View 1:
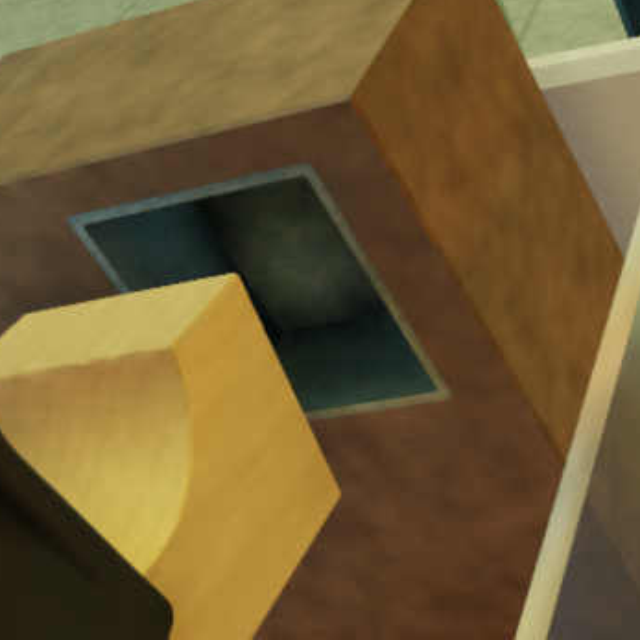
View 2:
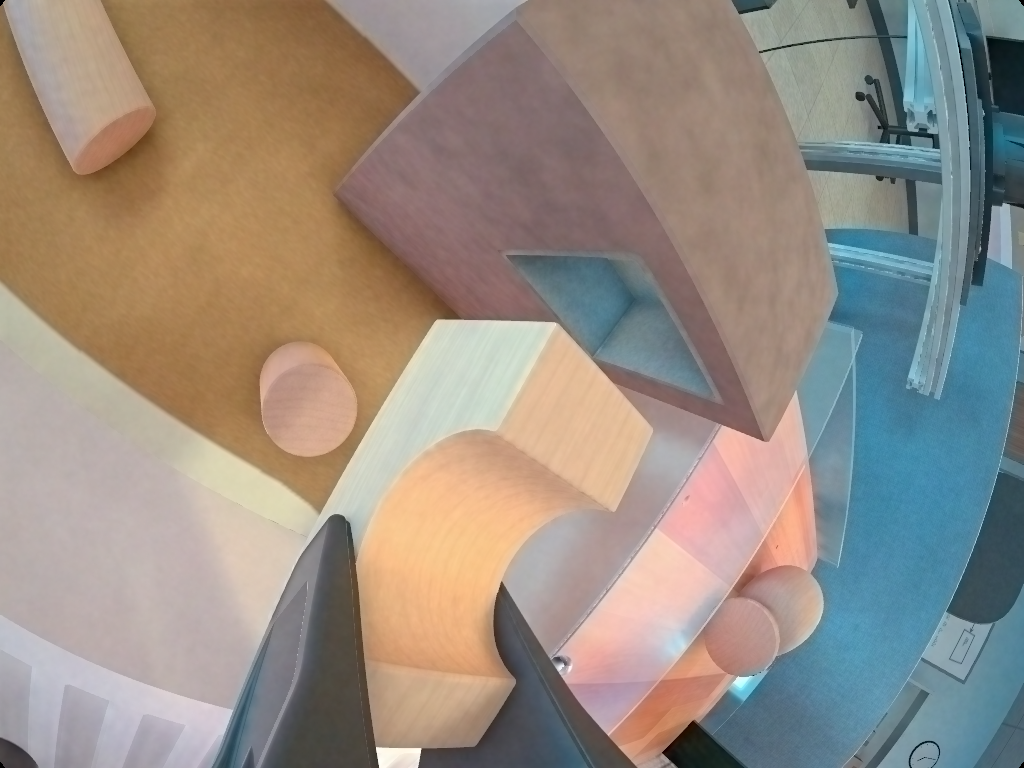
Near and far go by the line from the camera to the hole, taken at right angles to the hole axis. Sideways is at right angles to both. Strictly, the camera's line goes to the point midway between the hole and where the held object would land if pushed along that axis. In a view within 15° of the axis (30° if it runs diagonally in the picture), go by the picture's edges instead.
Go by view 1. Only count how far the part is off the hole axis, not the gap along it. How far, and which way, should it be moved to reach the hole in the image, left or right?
2 mm right
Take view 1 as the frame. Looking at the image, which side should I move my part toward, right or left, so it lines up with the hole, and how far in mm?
Right, 2 mm
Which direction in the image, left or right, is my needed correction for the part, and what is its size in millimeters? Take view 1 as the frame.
Right, 2 mm
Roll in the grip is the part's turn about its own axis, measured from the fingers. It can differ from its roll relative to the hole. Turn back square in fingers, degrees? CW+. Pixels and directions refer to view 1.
-5°
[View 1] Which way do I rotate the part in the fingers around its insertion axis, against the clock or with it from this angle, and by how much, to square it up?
Against the clock, 5°
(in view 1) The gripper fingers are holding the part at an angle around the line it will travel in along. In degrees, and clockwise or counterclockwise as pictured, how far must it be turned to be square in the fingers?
5 degrees, counterclockwise
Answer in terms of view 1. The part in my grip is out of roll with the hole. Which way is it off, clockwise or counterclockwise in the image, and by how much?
Clockwise, by 2°.
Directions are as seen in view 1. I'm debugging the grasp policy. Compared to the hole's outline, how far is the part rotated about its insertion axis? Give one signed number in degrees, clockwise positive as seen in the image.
2°
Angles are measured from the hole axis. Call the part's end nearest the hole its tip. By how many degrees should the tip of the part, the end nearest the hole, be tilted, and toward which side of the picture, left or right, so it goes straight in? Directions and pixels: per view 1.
6° to the left
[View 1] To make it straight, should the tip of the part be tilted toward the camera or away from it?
The tip should be tilted 9° toward the camera.
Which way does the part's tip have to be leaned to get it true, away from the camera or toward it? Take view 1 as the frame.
Toward
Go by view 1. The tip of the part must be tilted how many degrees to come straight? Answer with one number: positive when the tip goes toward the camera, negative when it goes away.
+9°
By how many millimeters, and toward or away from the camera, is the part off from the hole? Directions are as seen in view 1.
4 mm away from the camera.
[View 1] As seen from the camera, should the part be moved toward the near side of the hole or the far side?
near
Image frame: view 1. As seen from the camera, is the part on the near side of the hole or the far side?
far
